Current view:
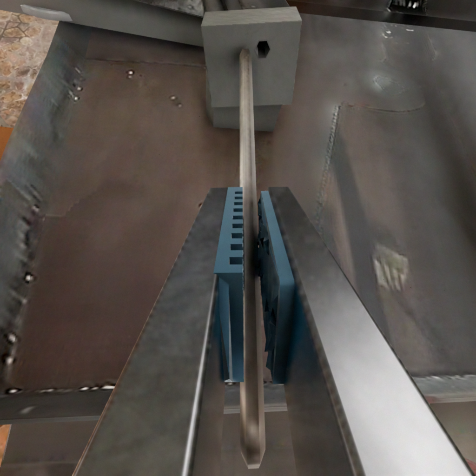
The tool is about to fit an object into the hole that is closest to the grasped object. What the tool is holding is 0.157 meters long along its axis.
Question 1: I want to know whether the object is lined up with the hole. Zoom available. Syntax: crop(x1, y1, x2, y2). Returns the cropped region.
crop(190, 10, 290, 110)
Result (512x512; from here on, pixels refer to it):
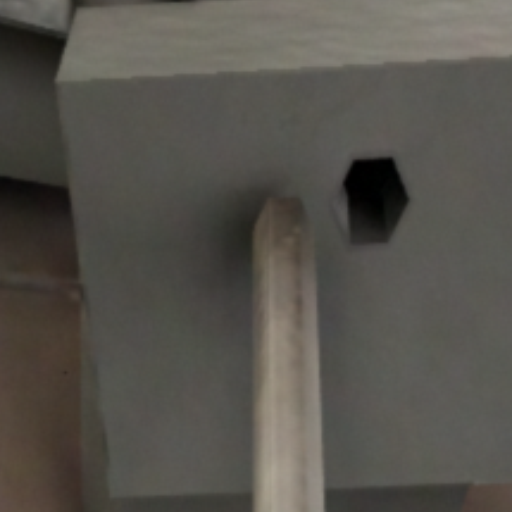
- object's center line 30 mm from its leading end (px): (287, 439)
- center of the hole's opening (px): (371, 202)
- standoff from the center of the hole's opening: 0.41 cm
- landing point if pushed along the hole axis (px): (283, 211)
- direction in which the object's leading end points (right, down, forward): [0.00, -0.90, 0.45]
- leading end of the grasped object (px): (283, 228)
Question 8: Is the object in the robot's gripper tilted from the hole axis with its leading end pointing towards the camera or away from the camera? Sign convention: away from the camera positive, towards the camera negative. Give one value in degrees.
-9
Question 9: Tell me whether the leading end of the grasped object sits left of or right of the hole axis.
left
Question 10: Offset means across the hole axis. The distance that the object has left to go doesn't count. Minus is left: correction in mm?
8.2 mm
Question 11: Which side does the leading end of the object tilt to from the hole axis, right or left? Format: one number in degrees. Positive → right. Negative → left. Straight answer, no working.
1
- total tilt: 9°
